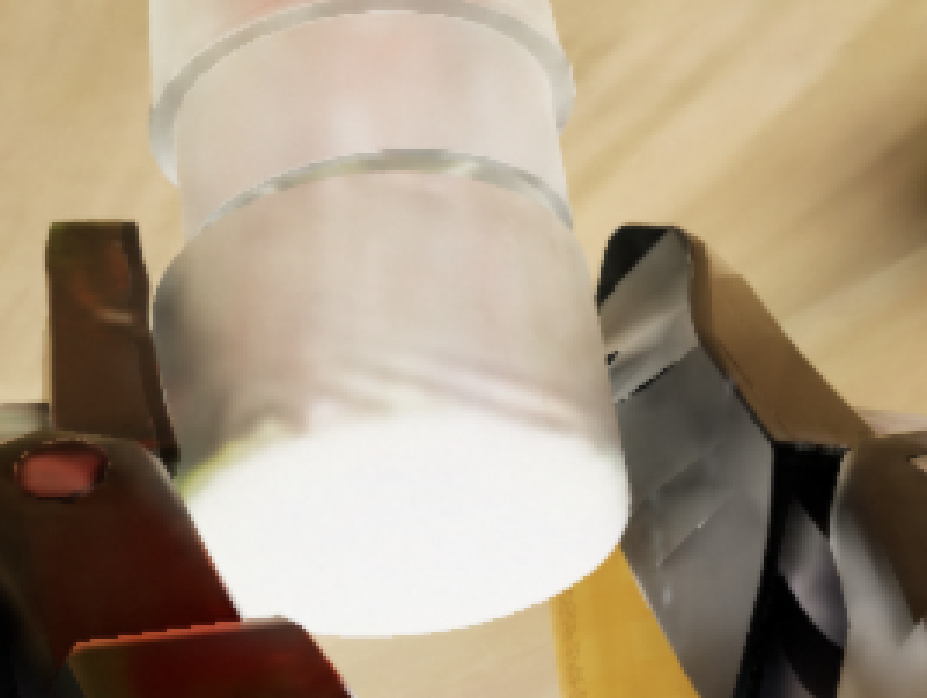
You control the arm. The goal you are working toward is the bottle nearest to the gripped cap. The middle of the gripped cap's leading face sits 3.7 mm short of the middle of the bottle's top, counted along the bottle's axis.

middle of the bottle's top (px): (377, 256)
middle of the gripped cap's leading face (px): (368, 303)
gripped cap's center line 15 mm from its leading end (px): (392, 479)
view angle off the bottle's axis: 60.6°
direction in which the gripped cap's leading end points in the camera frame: [-0.02, -0.77, 0.63]
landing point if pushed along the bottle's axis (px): (363, 260)

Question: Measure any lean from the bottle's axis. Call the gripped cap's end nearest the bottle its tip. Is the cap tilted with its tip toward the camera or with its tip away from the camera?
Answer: It's tilted 5.2° with its tip away from the camera.

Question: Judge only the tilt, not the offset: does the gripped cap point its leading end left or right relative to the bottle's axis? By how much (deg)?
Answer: left, 0.7°

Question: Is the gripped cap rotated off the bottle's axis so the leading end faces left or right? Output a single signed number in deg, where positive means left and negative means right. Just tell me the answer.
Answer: +0.7
